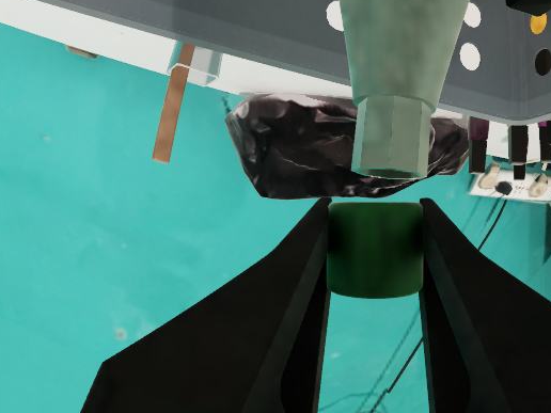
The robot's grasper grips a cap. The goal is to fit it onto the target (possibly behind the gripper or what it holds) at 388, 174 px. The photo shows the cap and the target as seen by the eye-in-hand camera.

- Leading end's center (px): (375, 202)
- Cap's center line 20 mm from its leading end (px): (374, 283)
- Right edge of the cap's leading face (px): (422, 201)
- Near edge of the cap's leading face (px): (375, 201)
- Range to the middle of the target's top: 10.8 cm
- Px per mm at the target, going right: 4.2
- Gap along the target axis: 6.8 mm
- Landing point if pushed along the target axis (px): (378, 174)

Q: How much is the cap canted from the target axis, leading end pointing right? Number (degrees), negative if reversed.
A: -5

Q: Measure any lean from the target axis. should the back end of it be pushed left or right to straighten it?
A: left

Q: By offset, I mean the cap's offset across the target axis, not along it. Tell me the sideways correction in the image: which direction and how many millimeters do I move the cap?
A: Right, 2.6 mm

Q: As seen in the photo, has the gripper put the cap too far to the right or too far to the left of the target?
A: It has put it too far to the left.

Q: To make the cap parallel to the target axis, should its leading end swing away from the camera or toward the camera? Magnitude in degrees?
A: Away, 4 degrees

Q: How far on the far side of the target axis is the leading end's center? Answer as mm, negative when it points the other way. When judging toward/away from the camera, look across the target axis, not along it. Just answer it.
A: 2.6

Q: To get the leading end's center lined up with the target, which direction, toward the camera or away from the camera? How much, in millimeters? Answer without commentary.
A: Toward, 2.6 mm
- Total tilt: 7 degrees
